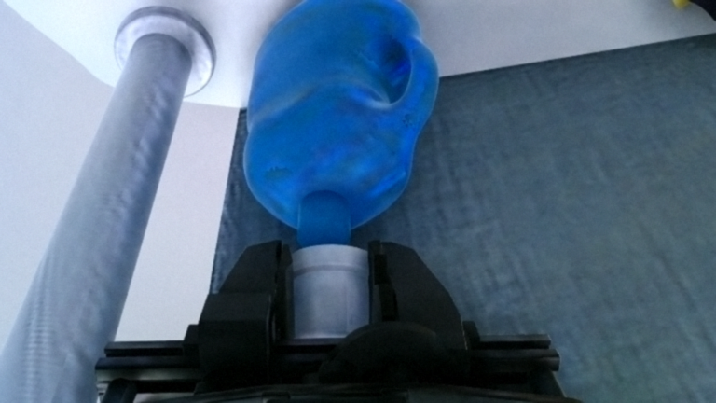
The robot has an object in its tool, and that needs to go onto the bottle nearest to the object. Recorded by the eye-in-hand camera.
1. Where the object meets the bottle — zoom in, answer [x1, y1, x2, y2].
[240, 170, 450, 380]
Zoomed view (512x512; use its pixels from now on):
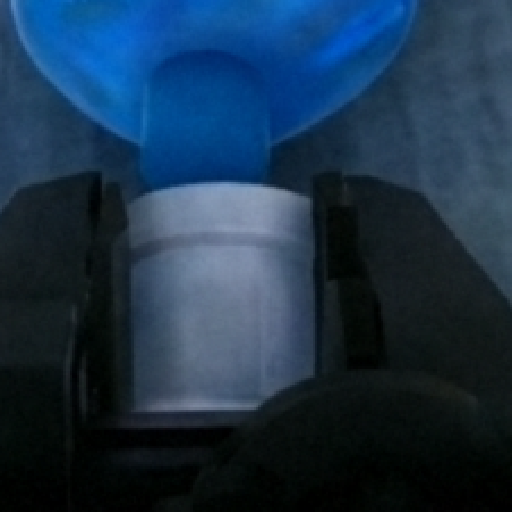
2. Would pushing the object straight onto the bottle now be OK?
Not yet. Swing the object's back end 21° toward the viewer, pivoting on its leading end. Move the object 2 mm to the left and 2 mm toward the viewer. Then guide it straight on.
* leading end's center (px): (223, 222)
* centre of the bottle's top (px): (204, 165)
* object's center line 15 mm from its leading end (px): (223, 347)
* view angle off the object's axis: 69°
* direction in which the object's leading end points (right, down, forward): [-0.01, -0.90, 0.44]
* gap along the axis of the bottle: 8 mm
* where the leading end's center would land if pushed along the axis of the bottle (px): (224, 175)
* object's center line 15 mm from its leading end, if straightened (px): (222, 324)
